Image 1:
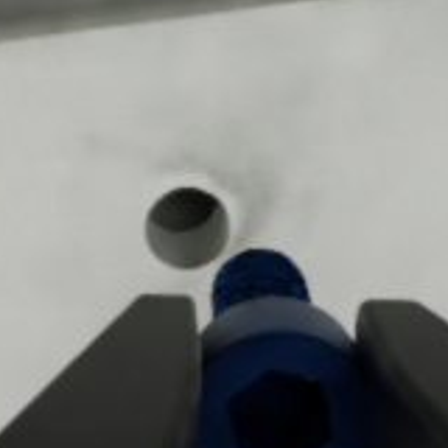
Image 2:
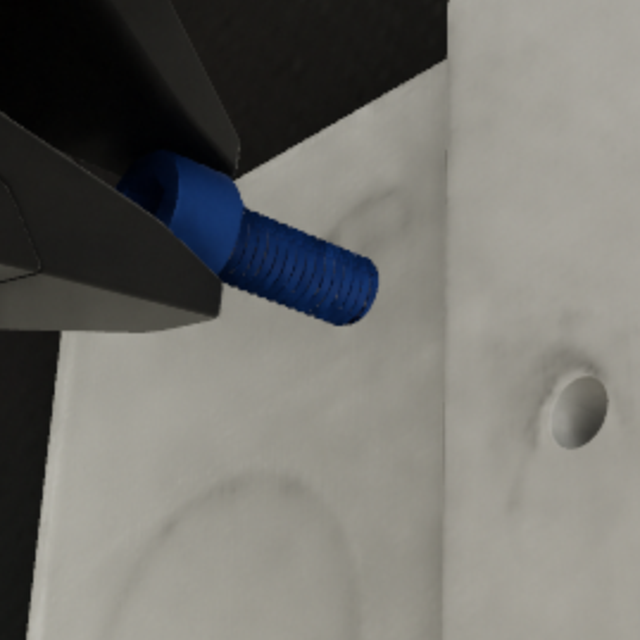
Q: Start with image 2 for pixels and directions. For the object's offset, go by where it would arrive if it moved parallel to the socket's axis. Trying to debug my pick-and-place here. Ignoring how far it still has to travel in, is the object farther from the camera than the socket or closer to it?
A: Farther
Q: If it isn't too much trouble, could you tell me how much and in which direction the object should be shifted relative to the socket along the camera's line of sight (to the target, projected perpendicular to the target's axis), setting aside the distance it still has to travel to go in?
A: 5 mm toward the camera
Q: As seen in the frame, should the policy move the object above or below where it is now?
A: Below
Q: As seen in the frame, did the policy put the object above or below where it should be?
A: Above
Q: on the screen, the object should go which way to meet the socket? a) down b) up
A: a
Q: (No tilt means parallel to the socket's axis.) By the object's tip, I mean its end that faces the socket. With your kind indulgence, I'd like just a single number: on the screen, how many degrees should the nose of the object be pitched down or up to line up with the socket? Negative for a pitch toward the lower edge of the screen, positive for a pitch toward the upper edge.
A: -4°
